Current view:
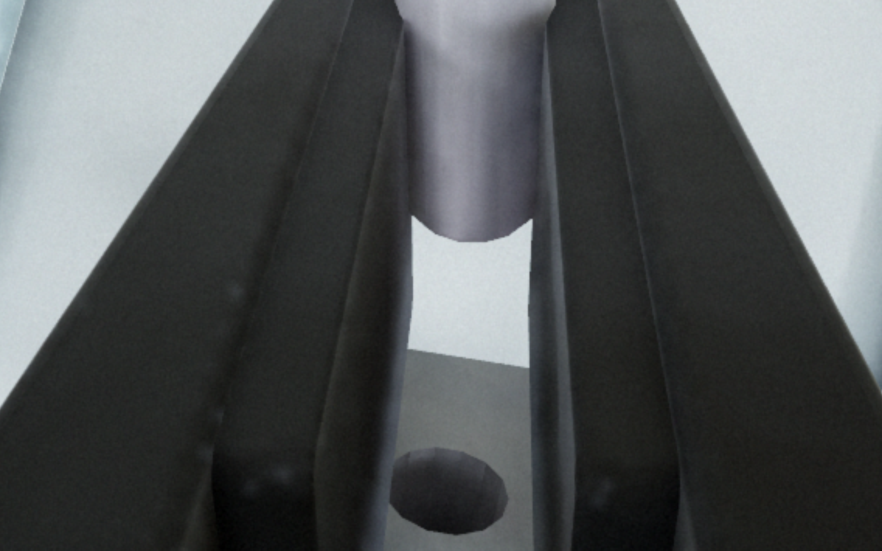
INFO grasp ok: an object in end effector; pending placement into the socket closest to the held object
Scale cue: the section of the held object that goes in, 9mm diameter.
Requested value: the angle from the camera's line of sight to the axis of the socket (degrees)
49

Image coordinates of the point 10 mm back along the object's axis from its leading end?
(474, 71)

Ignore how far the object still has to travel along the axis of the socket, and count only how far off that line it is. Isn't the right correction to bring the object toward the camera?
No

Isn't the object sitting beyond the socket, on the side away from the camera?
No

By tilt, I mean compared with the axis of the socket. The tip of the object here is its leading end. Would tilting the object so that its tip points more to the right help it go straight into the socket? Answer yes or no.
no

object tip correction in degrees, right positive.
-8

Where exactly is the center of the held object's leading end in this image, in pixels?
(473, 207)

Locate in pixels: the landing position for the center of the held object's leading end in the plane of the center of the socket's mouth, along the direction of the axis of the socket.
(410, 543)

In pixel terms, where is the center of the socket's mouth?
(445, 489)

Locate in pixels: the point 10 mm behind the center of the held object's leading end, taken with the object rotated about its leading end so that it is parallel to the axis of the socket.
(500, 61)

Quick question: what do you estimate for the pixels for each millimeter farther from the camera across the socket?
8.3

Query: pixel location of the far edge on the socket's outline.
(453, 449)

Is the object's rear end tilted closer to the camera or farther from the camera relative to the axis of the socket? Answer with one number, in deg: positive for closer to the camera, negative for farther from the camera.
10

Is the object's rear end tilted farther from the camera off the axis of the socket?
no

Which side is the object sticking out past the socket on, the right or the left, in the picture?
left
